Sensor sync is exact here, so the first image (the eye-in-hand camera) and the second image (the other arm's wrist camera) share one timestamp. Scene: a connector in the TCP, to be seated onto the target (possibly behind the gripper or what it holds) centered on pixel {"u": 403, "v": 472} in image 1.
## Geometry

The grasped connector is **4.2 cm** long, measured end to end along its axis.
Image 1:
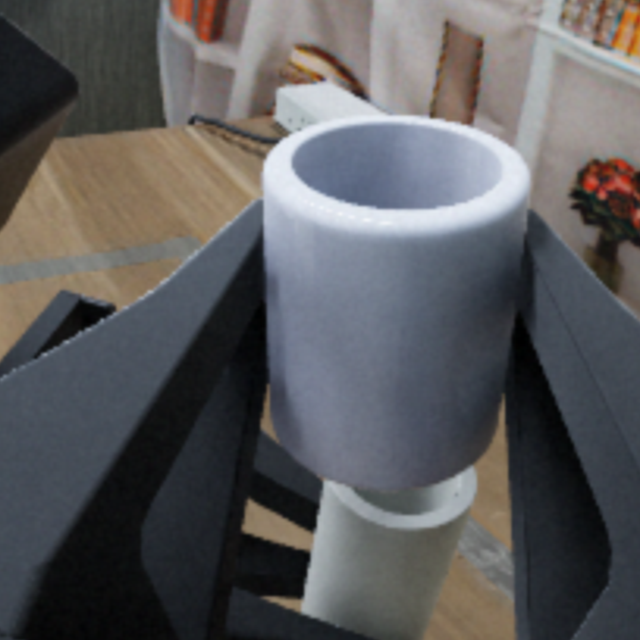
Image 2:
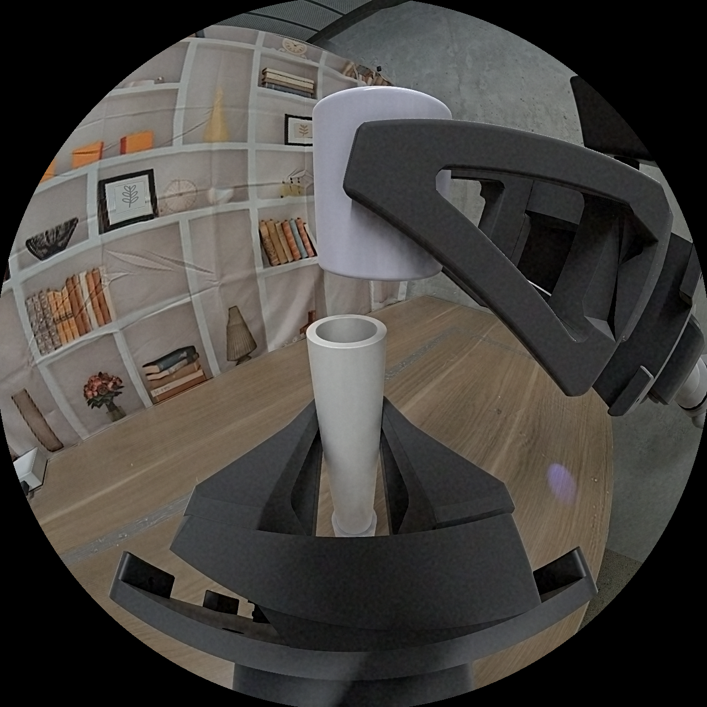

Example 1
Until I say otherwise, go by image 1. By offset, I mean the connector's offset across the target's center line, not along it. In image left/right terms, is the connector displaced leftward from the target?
Yes
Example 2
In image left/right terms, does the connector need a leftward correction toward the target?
No
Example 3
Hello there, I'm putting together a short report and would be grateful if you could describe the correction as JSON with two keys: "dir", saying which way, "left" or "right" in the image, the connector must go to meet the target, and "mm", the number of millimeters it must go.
{"dir": "right", "mm": 4.9}
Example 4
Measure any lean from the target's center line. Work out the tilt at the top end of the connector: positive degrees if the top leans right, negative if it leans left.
-6.1°
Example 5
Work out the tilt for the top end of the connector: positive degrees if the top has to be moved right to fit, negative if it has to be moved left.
+6.1°
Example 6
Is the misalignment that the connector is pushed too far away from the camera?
No
